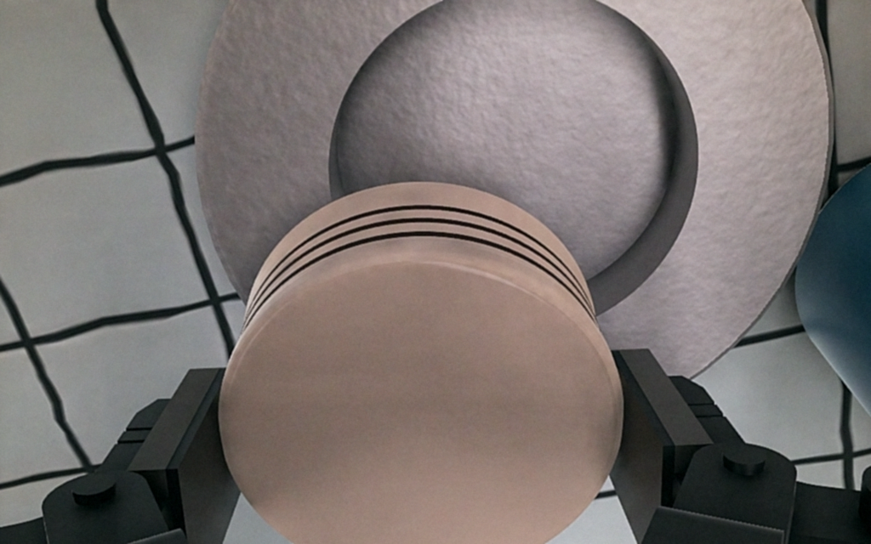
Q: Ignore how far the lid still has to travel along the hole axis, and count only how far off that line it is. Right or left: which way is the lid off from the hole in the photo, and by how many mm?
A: Left, 19.2 mm

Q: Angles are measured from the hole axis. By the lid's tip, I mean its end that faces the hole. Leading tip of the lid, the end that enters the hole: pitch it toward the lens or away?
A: Away

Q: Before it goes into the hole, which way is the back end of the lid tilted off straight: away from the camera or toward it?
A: The back end is tilted 4° away from the camera.

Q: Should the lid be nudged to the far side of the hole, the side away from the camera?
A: No
